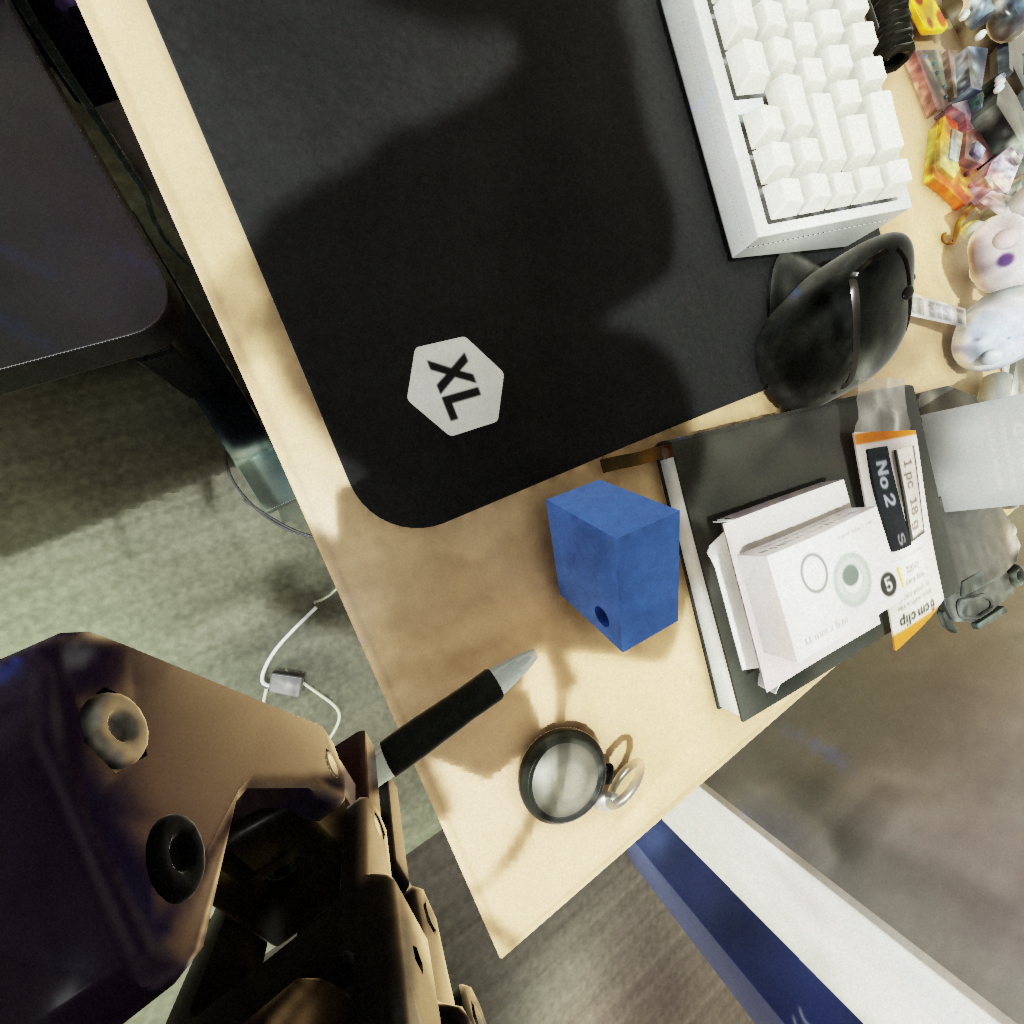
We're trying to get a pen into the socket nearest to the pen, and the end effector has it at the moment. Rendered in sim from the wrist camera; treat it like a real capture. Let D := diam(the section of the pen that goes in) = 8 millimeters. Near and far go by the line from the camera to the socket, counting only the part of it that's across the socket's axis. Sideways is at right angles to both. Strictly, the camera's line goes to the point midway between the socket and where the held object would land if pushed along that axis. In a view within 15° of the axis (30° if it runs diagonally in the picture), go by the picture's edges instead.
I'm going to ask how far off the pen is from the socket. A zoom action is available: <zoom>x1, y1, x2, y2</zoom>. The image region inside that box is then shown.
<zoom>440, 510, 700, 770</zoom>
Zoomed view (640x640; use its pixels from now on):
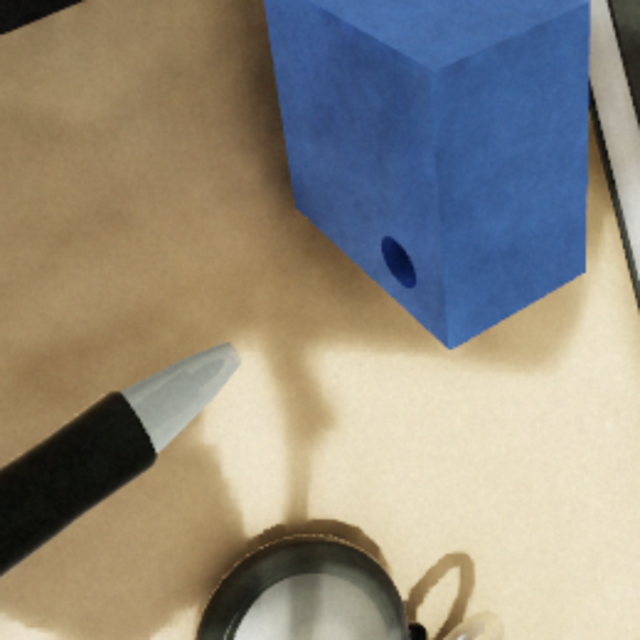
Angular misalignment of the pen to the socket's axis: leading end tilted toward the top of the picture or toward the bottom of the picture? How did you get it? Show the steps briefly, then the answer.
Leading end at [234, 352]
30 mm back along its center line: [54, 483]
If it were straight, that would be at [41, 455]
The difference has a component of 31.2 px toward the bottom of the picture
At about 8.08 px/mm, that's 31.2 / 8.08 = 3.9 mm
Its tail end leans asin(3.9 / 30) = 7° that way, so its leading end points toward the top of the picture
Answer: up
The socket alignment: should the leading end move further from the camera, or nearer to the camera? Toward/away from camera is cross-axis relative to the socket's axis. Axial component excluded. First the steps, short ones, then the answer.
Leading end at [234, 352], socket at [398, 262]
Gap along the axis ≈ 30.6 mm
Pushed straight in, it lands at [403, 263]
Its miss has a component of 4.1 px nearer to the camera
Scale that way ≈ 2.71 px/mm
Offset = 4.1 / 2.71 = 1.5 mm
Answer: further
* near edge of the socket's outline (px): [408, 256]
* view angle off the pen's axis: 75°
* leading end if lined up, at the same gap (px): [230, 350]
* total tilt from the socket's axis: 7°
